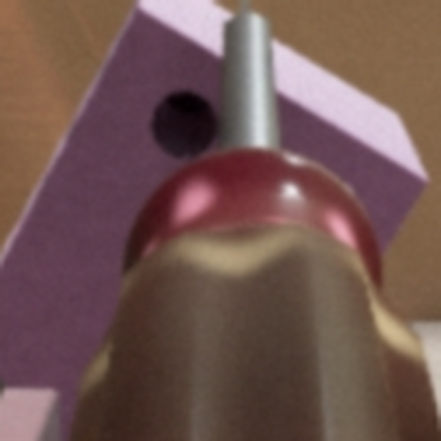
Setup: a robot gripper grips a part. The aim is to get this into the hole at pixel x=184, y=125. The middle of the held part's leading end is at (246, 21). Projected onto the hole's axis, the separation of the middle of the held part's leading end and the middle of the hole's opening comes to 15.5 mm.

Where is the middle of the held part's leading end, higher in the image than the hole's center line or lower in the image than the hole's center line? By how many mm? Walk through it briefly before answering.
Leading end at (246, 21), hole at (184, 125)
Gap along the axis ≈ 15.5 mm
Pushed straight in, it lands at (246, 7)
Its miss has a component of 117.9 px toward the top of the picture
Scale that way ≈ 7.77 px/mm
Offset = 117.9 / 7.77 = 15.2 mm
Answer: Higher, 15.2 mm
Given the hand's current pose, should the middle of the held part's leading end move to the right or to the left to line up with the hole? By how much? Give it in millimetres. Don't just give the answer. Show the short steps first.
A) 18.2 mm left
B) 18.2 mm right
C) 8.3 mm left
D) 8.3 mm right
Leading end at (246, 21), hole at (184, 125)
Gap along the axis ≈ 15.5 mm
Pushed straight in, it lands at (246, 7)
Its miss has a component of 62.4 px to the right
Scale that way ≈ 7.53 px/mm
Offset = 62.4 / 7.53 = 8.3 mm
Answer: C
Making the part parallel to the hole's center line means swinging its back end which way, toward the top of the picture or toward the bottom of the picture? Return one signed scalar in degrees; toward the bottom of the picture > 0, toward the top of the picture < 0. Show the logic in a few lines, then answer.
Leading end at (246, 21)
50 mm back along its center line: (248, 115)
If it were straight, that would be at (249, 80)
The difference has a component of 35.0 px toward the bottom of the picture
At about 10.17 px/mm, that's 35.0 / 10.17 = 3.4 mm
Its back end leans asin(3.4 / 50) = 4° that way, so its leading end points toward the top of the picture
Answer: -4
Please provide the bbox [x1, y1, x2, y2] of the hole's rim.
[152, 91, 217, 158]
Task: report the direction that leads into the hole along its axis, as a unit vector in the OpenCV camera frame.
[-0.01, -0.40, 0.91]
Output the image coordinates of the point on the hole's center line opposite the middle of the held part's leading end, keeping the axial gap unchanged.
(181, 146)
